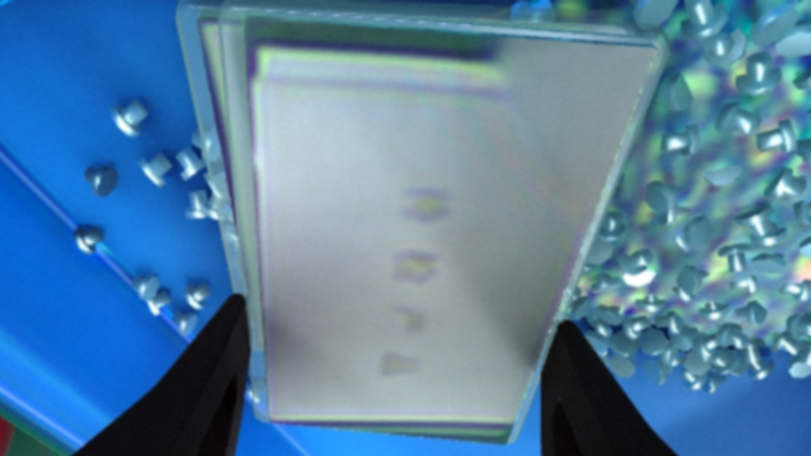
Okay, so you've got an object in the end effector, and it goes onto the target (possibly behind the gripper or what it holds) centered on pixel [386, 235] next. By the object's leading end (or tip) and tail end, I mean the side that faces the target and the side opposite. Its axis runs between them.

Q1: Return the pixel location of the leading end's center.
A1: (405, 274)

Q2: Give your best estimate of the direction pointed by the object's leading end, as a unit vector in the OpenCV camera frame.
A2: [0.09, -0.74, 0.67]

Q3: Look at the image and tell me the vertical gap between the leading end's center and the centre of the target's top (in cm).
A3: 0.85

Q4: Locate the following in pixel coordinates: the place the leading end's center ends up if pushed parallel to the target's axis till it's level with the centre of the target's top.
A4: (407, 238)

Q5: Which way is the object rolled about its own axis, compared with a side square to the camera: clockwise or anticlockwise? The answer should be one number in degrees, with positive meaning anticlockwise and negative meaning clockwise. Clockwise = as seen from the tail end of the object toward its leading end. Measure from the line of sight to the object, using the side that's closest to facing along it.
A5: -4.1

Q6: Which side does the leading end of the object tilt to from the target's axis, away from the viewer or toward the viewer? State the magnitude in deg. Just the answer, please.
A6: 6.7 deg away

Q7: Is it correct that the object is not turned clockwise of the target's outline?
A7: No

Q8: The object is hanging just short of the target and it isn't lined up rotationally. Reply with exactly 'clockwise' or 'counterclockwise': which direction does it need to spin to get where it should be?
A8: counterclockwise
